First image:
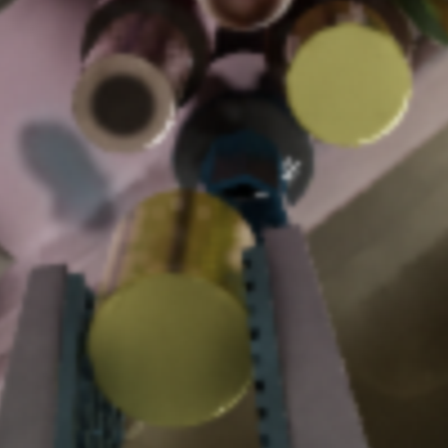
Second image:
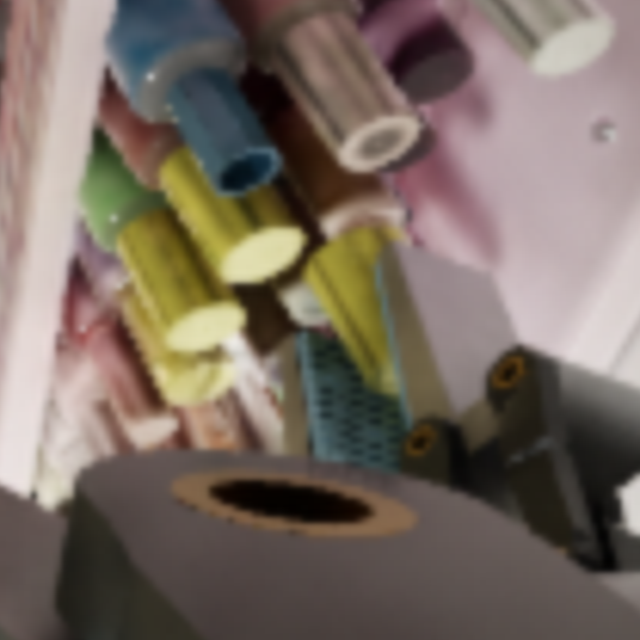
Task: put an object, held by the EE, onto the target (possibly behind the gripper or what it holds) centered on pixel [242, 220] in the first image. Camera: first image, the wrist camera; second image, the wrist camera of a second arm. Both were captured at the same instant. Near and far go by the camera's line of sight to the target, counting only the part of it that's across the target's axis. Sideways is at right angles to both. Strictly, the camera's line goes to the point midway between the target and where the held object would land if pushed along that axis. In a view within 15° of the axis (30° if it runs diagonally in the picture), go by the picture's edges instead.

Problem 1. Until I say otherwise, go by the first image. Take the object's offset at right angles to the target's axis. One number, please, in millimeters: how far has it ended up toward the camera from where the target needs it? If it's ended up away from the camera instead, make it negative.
+5.2 mm

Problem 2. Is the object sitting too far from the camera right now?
No

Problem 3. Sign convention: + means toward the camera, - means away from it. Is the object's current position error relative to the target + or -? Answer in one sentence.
The error is +.

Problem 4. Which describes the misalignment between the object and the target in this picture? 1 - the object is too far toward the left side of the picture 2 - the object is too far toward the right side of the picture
1

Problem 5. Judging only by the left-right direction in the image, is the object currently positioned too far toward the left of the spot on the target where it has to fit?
Yes
